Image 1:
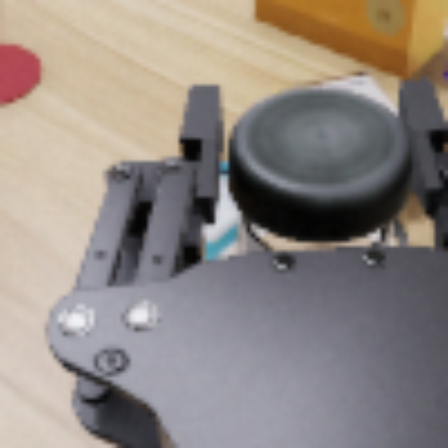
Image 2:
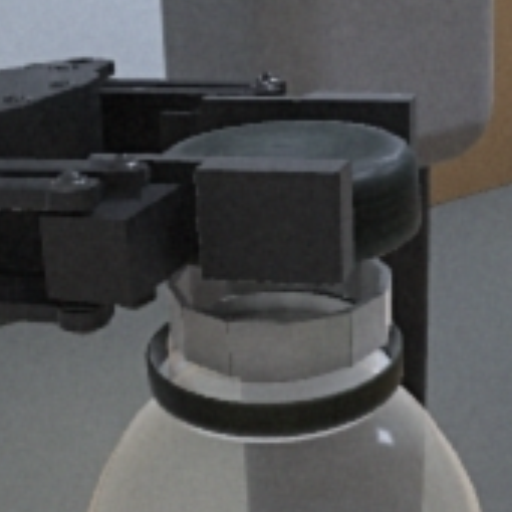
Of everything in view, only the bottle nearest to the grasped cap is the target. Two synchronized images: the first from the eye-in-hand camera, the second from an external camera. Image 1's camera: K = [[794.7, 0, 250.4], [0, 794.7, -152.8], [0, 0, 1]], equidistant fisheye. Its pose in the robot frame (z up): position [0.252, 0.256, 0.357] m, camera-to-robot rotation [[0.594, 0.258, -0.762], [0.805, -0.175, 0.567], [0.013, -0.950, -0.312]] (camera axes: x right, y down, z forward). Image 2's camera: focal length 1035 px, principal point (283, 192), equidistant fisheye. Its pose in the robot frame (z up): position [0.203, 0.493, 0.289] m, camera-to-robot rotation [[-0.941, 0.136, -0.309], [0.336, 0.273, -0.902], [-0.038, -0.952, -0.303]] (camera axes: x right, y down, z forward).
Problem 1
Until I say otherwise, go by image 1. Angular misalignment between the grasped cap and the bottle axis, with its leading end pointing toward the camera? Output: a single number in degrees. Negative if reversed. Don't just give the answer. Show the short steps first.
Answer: Leading end at (318, 178)
10 mm back along its center line: (321, 145)
If it were straight, that would be at (321, 144)
The difference has a component of 0.8 px toward the camera
At about 2.87 px/mm, that's 0.8 / 2.87 = 0.3 mm
Its rear end leans asin(0.3 / 10) = 2° that way, so its leading end points away from the camera
Final answer: -2

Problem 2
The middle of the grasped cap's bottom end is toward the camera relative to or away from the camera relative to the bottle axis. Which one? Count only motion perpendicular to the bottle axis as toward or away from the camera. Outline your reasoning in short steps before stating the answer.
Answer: Image 1: leading end at (318, 178), bottle at (317, 209)
Image 2: leading end at (286, 227), bottle at (279, 277)
Let g be the gap along the axis, d the offset away from image 1's camera, and s the offset to the right in image 1
s ≈ -0.3 mm
In image 1 it looks 7.1 mm out along the axis: 0.72 g + 0.7 d = 7.1
In image 2 it looks 7.7 mm out along the axis: 0.93 g - 0.16 d - 0.34 s = 7.7
Solving: g = 8.4 mm, d = 1.5 mm
Final answer: away
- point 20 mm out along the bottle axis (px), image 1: (323, 143)
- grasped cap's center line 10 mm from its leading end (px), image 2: (282, 164)
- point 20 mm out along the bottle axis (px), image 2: (274, 155)
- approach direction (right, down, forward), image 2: [0.04, 0.95, 0.30]
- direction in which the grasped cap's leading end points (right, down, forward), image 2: [0.06, 0.96, 0.29]
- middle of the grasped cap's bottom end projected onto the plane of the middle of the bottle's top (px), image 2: (288, 277)
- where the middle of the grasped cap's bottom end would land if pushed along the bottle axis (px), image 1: (316, 204)
